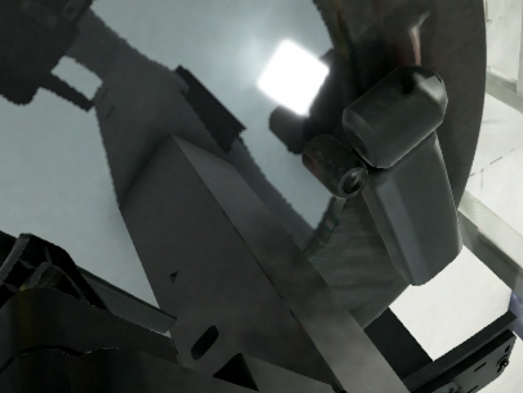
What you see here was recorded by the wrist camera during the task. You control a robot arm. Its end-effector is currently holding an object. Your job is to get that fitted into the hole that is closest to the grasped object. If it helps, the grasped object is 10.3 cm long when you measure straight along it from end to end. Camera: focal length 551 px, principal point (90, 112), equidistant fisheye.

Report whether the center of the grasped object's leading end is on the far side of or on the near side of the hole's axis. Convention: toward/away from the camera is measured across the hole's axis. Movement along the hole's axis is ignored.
Far side
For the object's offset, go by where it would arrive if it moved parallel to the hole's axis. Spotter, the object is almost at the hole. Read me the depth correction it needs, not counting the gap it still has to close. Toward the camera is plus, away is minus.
+3.3 mm
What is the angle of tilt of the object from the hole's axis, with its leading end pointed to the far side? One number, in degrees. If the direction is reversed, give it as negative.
+1
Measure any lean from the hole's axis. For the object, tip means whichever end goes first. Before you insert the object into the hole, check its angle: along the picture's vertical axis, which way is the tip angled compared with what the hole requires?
Down
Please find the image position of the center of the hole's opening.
(204, 343)
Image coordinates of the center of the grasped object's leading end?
(169, 325)
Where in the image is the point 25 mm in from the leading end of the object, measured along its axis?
(104, 298)
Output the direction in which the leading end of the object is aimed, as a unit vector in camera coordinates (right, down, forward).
[0.80, 0.50, 0.33]
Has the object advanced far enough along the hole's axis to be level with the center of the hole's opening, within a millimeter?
No
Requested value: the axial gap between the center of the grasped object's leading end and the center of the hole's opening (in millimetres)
12.6 mm
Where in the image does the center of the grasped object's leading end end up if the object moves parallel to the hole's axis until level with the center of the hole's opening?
(200, 334)
